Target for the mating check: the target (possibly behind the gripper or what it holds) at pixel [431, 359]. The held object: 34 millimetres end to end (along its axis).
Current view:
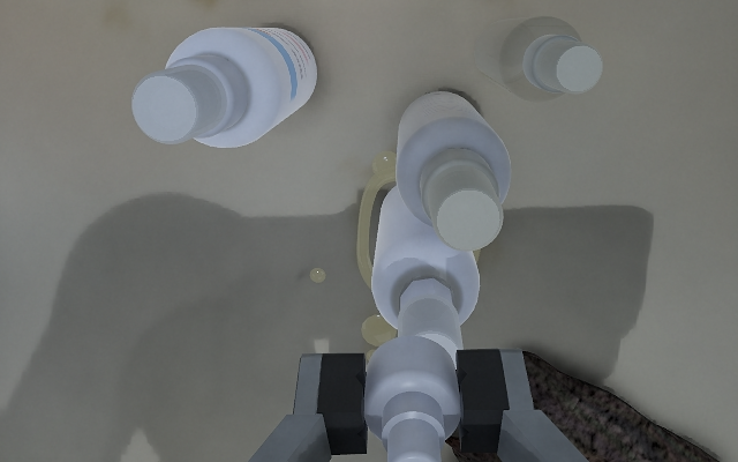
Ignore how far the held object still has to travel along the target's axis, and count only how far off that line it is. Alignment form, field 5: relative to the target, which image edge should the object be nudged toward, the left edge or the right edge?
Right edge
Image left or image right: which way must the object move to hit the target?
Image right
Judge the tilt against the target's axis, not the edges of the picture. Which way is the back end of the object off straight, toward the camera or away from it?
Away from the camera, by 3°.
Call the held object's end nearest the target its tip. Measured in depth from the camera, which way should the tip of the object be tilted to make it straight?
Away from the camera
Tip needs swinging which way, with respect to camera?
Away from the camera.
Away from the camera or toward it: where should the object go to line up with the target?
Away from it
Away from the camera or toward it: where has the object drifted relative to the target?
Toward it
